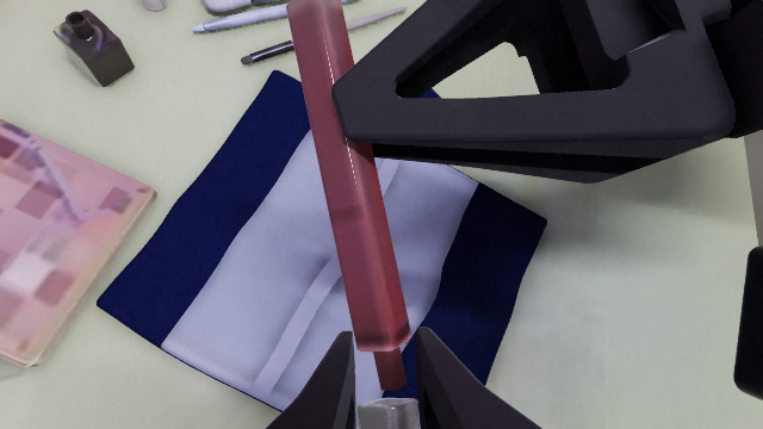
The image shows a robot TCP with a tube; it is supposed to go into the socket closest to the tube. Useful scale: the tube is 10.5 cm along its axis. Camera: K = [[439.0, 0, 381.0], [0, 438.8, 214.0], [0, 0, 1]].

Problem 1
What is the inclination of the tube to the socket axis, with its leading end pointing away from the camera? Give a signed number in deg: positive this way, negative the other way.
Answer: 14
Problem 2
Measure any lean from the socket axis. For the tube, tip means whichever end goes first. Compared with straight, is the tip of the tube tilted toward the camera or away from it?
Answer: The tip is tilted 14° away from the camera.
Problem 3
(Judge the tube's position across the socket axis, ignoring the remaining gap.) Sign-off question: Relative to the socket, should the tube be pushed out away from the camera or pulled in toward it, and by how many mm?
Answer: In toward the camera, 7.9 mm
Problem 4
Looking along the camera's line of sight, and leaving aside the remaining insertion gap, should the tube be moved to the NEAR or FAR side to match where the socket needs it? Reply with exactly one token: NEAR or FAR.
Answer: NEAR
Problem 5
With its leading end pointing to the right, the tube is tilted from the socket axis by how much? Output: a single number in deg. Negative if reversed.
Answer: 7
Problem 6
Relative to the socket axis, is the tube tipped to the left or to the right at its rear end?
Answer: Left
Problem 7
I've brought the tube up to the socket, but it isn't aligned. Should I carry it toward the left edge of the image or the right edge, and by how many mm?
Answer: The left edge, 1.8 mm
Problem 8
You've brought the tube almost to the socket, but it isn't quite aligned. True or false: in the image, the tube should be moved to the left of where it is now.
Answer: True
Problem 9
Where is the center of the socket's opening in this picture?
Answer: (387, 401)
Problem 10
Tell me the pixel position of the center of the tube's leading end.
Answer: (393, 385)
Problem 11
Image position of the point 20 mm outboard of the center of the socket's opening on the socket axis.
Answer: (381, 318)
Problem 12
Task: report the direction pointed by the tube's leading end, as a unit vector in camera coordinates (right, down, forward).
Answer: [0.20, 0.98, -0.02]
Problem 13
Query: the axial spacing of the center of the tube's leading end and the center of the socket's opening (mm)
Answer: 2.8 mm
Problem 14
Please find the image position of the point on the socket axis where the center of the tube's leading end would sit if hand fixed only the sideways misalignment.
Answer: (387, 389)
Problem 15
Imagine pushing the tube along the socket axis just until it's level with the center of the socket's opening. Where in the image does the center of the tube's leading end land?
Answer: (394, 396)
